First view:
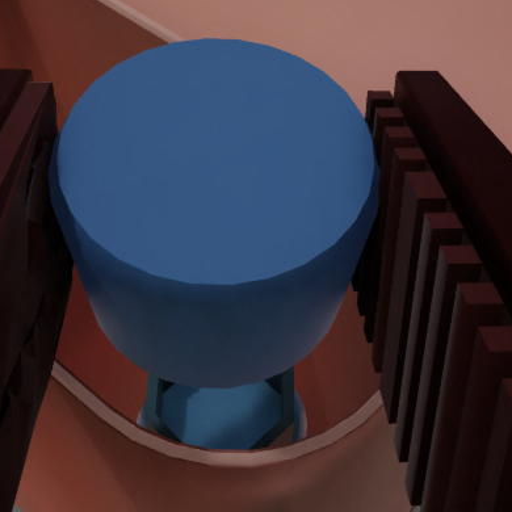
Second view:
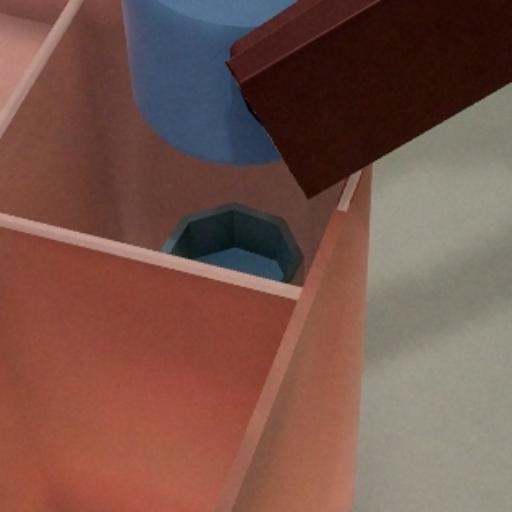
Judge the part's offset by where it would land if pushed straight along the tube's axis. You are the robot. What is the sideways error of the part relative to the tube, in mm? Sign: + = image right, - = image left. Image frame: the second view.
+1.8 mm
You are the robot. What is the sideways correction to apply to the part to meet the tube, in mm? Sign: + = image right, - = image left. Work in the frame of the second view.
-1.8 mm
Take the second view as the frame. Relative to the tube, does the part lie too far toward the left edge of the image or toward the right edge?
It lies too far toward the right edge.
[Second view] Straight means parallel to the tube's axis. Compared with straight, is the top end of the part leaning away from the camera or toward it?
Away
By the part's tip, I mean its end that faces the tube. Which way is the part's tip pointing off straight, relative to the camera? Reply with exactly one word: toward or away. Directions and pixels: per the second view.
toward
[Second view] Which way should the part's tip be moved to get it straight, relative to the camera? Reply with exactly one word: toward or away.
away
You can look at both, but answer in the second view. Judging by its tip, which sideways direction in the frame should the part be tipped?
Right
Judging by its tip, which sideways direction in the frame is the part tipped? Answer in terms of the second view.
Left
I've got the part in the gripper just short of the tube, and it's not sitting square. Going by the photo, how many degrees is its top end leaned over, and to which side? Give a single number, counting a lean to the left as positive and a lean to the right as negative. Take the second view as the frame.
-3°
